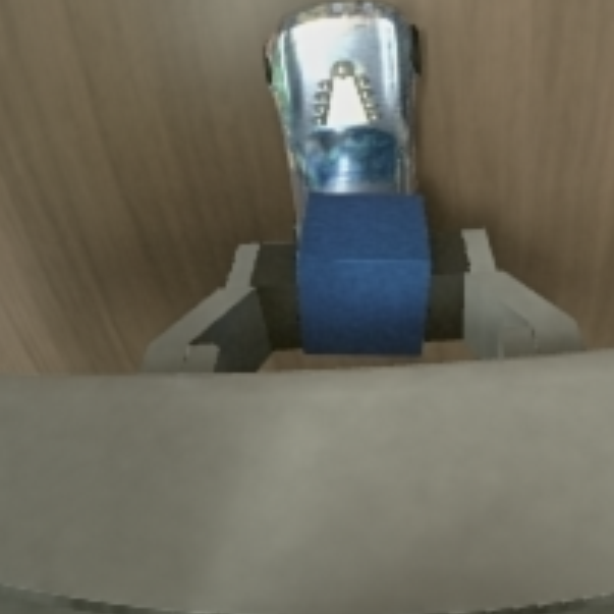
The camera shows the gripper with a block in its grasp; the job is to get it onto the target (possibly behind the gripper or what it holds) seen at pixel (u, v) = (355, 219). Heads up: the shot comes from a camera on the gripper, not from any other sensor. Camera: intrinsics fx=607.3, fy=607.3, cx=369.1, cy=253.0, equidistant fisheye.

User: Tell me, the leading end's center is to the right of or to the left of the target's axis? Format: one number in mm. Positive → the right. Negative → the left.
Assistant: +2.1
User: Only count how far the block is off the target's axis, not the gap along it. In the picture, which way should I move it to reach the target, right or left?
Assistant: left
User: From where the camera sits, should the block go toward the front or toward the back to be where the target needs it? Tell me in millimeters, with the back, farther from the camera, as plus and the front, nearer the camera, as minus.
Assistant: -4.1 mm
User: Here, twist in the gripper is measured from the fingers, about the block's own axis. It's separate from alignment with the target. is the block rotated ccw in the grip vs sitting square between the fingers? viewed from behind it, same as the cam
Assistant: no
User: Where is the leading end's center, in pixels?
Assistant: (364, 239)
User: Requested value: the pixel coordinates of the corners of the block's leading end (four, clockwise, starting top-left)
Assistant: (307, 191), (422, 193), (415, 283), (311, 281)
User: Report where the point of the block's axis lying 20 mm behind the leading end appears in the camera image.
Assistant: (363, 296)
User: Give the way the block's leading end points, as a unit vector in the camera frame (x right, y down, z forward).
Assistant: [0.00, -0.59, 0.81]
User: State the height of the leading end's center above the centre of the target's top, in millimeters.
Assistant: 2.0 mm
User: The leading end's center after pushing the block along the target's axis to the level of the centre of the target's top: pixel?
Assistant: (364, 234)
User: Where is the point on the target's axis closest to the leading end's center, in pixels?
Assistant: (355, 224)
